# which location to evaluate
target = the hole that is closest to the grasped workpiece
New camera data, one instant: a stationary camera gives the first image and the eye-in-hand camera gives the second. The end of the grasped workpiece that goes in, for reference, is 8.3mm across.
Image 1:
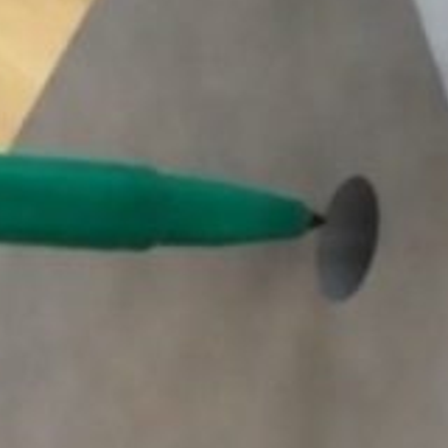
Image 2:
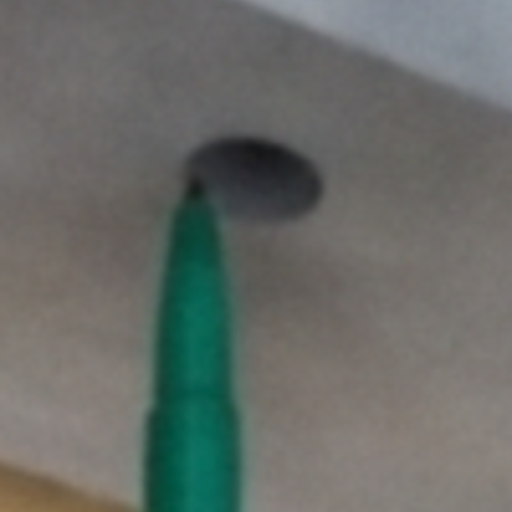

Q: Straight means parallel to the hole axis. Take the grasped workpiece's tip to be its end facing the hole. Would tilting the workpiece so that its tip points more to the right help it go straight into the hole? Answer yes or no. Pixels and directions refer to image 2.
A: yes
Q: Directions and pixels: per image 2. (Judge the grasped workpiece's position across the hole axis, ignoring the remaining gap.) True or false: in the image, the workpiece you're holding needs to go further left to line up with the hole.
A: False
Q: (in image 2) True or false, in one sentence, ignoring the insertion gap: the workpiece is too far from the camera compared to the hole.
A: True, it is too far from the camera.
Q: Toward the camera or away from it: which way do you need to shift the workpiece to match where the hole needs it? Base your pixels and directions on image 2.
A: Toward
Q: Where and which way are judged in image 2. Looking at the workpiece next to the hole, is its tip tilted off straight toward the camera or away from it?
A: Its tip is tilted off toward the camera.
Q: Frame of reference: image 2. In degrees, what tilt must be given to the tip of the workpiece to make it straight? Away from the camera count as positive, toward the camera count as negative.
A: +2°
